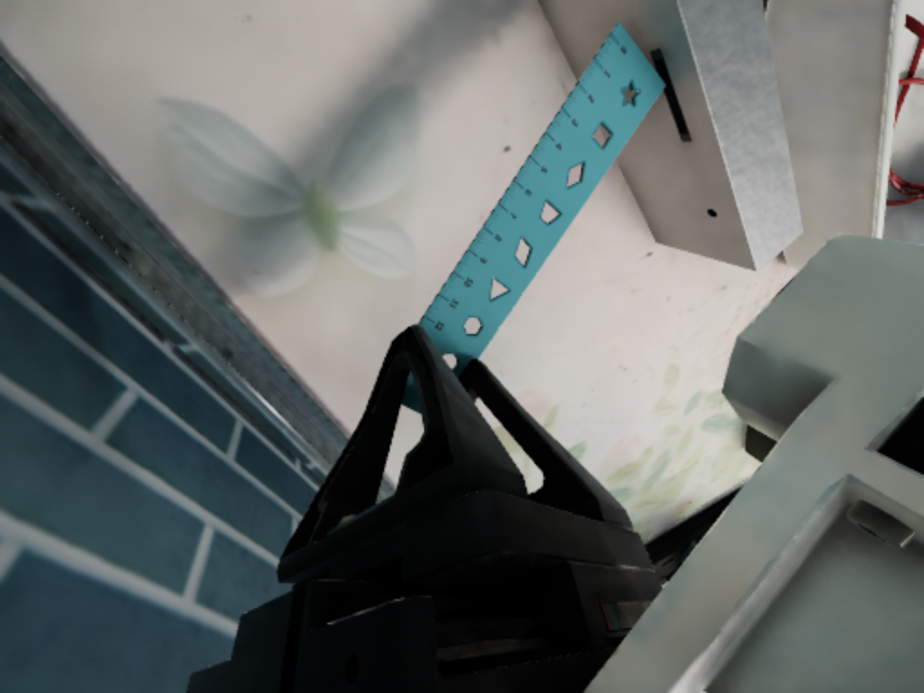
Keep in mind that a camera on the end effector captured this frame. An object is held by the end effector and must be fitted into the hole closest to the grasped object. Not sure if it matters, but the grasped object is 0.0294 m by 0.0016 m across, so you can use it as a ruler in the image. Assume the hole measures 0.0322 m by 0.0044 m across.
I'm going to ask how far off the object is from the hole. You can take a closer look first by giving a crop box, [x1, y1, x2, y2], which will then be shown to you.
[330, 0, 750, 420]
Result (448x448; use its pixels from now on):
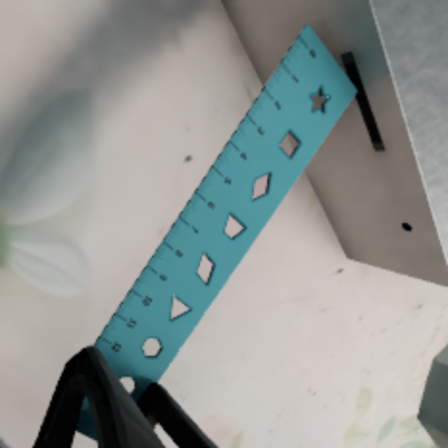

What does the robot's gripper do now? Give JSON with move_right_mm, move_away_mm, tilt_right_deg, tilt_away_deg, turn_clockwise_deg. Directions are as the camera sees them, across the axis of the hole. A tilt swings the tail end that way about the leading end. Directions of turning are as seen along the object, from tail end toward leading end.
{"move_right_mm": 19.7, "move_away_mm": 6.9, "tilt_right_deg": -11, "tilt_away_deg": 4, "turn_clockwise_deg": 9}

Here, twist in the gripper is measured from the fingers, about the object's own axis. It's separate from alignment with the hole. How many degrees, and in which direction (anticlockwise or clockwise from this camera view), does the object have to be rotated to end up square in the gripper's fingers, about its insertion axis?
14°, clockwise

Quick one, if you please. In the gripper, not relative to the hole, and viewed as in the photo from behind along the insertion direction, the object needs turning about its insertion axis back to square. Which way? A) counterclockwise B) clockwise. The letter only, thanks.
B

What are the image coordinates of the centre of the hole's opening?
(364, 105)

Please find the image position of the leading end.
(332, 58)

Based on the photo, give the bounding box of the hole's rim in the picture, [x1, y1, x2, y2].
[344, 61, 382, 143]

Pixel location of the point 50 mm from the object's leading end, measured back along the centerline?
(248, 183)

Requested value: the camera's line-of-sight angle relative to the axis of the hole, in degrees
55 degrees

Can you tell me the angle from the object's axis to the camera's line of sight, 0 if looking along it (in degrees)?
51 degrees

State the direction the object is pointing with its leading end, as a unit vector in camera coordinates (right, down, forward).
[0.56, -0.83, -0.08]

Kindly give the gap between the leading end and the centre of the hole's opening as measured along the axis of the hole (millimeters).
3 mm

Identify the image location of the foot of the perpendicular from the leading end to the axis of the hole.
(357, 112)

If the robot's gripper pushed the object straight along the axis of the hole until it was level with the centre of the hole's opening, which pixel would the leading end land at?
(340, 50)

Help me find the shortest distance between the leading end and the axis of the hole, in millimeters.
21 mm
